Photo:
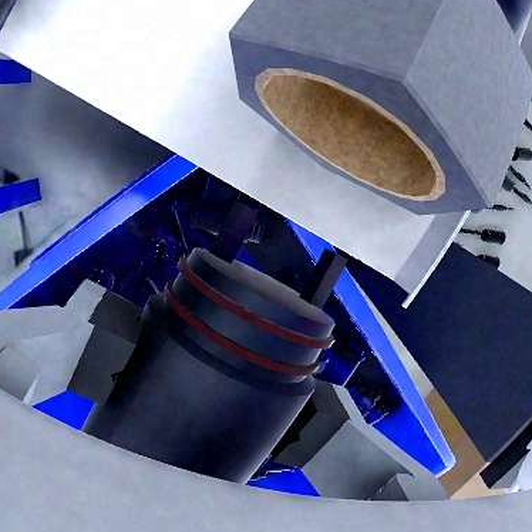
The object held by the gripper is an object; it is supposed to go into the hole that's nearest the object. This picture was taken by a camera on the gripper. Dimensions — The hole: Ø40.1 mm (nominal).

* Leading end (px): (293, 230)
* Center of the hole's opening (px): (346, 141)
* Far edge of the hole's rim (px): (333, 163)
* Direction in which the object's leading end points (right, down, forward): [0.47, -0.88, 0.06]
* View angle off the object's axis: 87.1°
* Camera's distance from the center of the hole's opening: 7.4 cm
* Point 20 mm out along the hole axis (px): (293, 226)
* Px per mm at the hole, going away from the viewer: 1.6
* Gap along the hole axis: 20.4 mm
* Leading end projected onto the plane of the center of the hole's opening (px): (342, 151)
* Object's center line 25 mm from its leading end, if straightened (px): (227, 326)
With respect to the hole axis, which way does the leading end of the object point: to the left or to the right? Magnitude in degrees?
5.5° left
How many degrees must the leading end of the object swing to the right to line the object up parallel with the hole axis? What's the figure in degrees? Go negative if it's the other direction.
5.5
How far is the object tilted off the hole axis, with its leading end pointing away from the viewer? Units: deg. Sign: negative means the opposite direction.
0.3
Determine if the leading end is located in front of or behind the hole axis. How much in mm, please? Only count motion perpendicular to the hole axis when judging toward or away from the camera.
7.6 mm behind
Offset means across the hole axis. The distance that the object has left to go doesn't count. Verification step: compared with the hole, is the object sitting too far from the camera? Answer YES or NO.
YES
